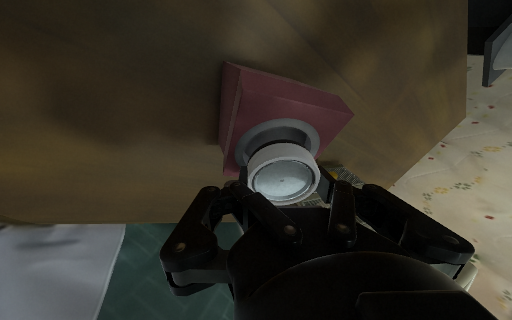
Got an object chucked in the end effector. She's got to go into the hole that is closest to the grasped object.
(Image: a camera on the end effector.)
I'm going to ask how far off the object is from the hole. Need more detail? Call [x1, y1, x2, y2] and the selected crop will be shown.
[220, 90, 350, 220]
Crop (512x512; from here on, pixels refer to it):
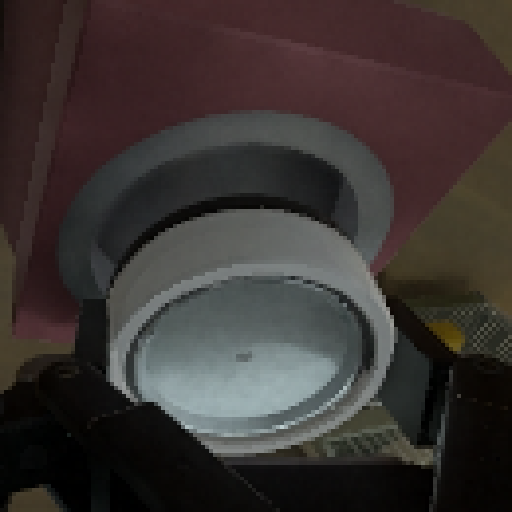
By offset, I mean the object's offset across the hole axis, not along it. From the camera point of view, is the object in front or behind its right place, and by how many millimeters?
Behind, 13.2 mm
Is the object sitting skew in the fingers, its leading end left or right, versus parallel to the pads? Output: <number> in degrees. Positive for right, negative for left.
0
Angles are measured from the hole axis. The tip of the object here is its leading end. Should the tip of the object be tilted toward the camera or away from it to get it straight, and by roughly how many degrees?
Toward the camera, 11°
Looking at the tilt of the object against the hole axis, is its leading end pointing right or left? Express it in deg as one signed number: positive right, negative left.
1
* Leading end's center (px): (233, 299)
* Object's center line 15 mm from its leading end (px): (241, 337)
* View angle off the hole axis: 50 deg
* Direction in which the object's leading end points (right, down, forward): [-0.03, -0.64, 0.77]
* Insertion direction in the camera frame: [-0.09, -0.77, 0.63]
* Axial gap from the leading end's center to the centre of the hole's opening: 0.0069 m
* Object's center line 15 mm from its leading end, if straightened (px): (244, 344)
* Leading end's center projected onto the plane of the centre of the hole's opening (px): (228, 280)
